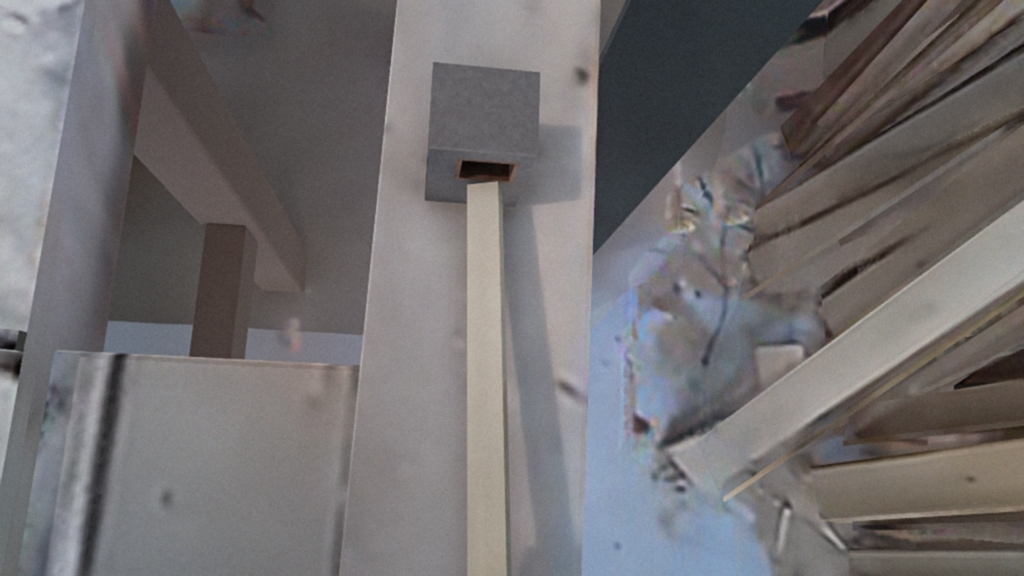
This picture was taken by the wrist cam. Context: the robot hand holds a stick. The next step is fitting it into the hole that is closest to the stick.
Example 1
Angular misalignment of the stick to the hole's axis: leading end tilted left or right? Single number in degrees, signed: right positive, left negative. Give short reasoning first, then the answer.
Leading end at (484, 190)
50 mm back along its center line: (487, 372)
If it were straight, that would be at (476, 383)
The difference has a component of 10.0 px right
At about 4.2 px/mm, that's 10.0 / 4.2 = 2.4 mm
Its back end leans asin(2.4 / 50) = 3° that way, so its leading end points left
Answer: -3
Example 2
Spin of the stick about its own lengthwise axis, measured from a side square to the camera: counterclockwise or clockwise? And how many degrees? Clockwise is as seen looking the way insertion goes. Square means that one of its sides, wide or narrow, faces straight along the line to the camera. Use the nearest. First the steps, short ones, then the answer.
Across its leading end, its midline runs from (469, 192) to (500, 188)
Square to the camera, that would run from (469, 190) to (500, 190)
So it's rolled about 10° counterclockwise
Answer: Counterclockwise, 10°
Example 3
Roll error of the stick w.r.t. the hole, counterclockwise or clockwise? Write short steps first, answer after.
Across its leading end, its midline runs from (469, 192) to (500, 188)
Matched to the hole, that would run from (469, 189) to (500, 191)
So it's rolled about 16° counterclockwise
Answer: Counterclockwise
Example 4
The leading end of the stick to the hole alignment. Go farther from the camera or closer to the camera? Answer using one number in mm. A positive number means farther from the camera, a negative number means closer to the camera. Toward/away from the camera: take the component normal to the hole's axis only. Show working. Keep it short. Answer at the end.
Leading end at (484, 190), hole at (486, 171)
Gap along the axis ≈ 3.3 mm
Pushed straight in, it lands at (485, 178)
Its miss has a component of 7.1 px farther from the camera
Scale that way ≈ 1.39 px/mm
Offset = 7.1 / 1.39 = 5.1 mm
Answer: -5.1
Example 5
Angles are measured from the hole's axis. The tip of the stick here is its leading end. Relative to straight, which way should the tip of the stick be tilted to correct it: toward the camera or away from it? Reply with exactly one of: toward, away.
toward
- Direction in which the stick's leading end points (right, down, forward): [-0.03, -0.90, 0.44]
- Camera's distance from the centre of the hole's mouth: 19.6 cm
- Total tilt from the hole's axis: 14°
